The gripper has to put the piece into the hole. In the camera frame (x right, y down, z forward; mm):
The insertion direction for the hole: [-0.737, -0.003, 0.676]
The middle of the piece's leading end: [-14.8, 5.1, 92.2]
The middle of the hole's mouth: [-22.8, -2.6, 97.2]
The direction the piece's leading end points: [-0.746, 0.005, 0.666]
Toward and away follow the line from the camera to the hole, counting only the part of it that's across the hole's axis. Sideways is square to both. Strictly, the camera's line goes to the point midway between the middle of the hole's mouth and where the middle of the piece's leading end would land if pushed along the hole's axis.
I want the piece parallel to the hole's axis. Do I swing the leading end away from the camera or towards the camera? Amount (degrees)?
1 deg away
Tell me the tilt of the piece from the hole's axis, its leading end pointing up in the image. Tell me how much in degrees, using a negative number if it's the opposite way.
0
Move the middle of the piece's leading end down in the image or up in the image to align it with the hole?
Up
